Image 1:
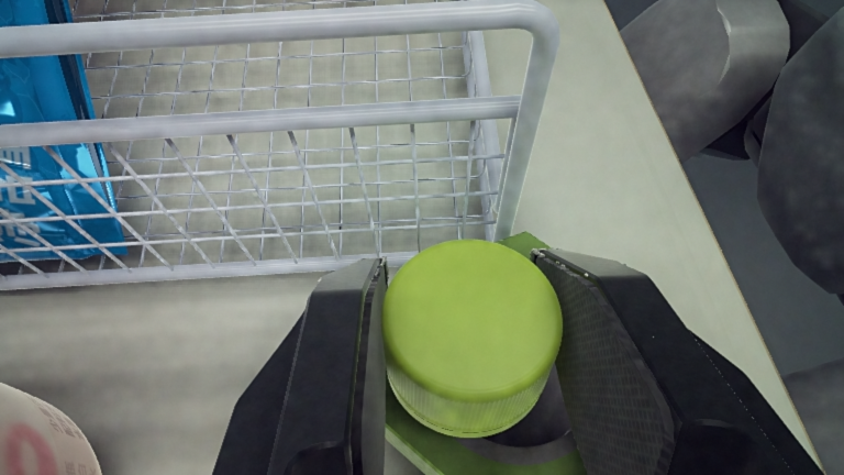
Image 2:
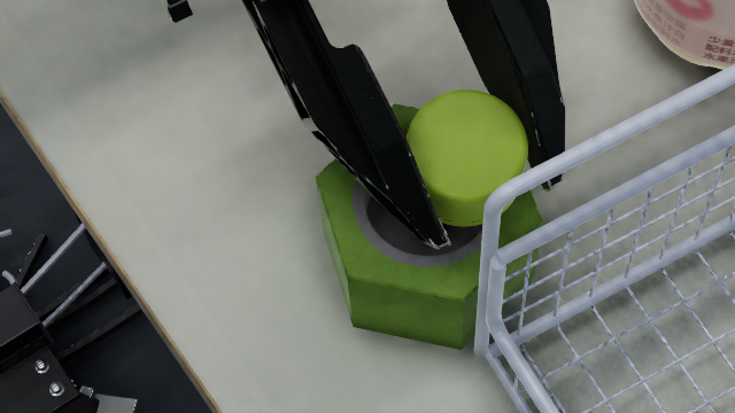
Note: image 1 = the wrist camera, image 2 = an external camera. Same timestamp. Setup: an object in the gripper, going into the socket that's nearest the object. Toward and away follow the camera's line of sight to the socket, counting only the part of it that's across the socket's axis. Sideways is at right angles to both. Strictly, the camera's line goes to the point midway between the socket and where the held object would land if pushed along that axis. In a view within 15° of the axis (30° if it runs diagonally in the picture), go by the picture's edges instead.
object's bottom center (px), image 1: [465, 356]
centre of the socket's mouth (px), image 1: [515, 360]
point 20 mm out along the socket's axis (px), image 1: [531, 326]
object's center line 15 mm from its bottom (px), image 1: [470, 319]
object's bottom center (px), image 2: [462, 170]
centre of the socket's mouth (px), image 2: [427, 198]
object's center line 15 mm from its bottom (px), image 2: [466, 148]
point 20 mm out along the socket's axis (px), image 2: [427, 159]
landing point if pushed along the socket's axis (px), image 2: [461, 180]
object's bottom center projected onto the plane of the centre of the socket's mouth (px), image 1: [464, 363]

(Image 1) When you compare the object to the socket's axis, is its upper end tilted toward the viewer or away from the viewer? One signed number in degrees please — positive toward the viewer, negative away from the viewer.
-8

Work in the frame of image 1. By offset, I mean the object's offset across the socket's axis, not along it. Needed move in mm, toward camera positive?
-4.1 mm

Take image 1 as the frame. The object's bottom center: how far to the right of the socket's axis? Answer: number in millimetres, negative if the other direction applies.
-8.9

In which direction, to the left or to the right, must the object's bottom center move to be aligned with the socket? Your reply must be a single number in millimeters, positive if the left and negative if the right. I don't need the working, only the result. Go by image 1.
-8.9

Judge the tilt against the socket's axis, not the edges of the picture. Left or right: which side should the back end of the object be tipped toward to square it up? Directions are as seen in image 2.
Left

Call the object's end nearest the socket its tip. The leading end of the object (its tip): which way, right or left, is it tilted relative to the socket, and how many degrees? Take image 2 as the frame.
Left, 3°
